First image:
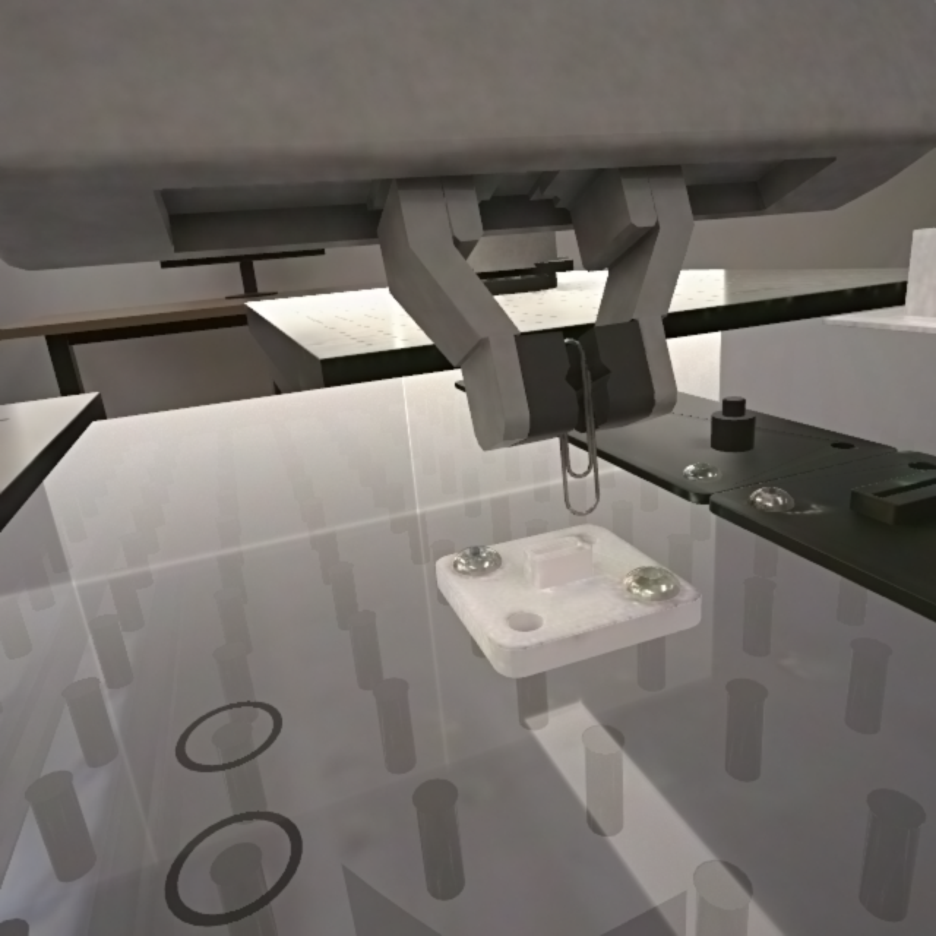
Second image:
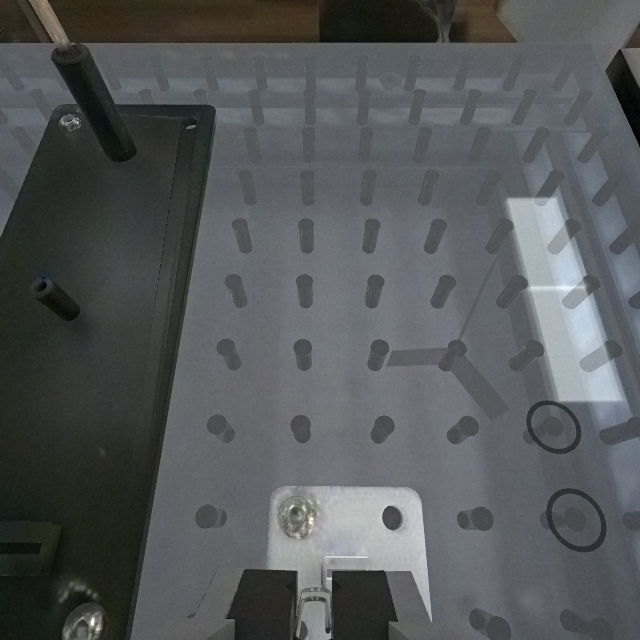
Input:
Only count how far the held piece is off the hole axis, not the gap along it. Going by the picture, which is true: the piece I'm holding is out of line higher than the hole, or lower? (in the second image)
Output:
lower
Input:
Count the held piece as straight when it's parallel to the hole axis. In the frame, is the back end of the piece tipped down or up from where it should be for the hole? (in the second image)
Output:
down
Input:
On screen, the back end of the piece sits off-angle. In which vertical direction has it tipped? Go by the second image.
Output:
Down
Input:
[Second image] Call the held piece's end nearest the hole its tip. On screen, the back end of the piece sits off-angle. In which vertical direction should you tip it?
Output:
Up
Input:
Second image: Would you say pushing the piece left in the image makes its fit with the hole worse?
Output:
Yes
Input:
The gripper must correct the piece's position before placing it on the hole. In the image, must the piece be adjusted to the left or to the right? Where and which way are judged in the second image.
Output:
To the right
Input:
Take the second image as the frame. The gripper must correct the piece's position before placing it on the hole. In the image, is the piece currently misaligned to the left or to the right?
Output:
To the left
